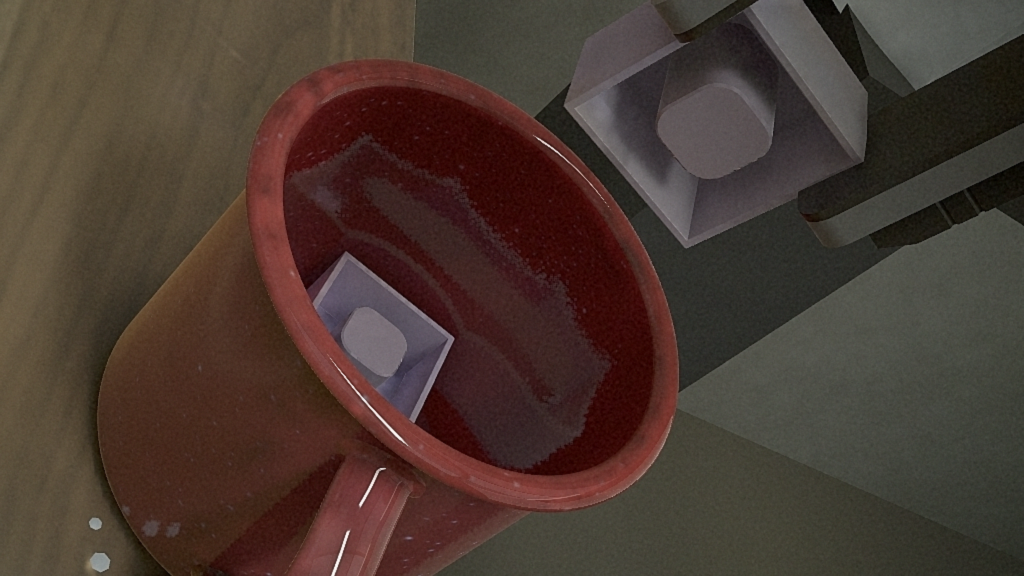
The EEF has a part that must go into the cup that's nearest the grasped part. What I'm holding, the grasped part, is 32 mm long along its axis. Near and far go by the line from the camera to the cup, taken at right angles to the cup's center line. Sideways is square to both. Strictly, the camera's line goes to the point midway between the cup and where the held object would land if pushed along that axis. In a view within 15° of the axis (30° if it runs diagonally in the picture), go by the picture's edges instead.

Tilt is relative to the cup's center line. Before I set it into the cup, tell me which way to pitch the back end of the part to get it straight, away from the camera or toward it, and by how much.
Toward the camera by 3°
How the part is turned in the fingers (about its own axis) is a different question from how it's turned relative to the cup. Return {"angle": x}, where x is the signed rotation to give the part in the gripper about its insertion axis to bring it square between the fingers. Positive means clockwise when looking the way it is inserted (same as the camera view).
{"angle": 6}
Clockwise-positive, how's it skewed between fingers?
-6°
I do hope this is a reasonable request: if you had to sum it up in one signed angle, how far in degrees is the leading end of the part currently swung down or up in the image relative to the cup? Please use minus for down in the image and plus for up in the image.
+11°
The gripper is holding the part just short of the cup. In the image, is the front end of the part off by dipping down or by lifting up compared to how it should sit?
up
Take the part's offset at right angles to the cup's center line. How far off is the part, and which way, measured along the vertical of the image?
0.9 mm toward the bottom
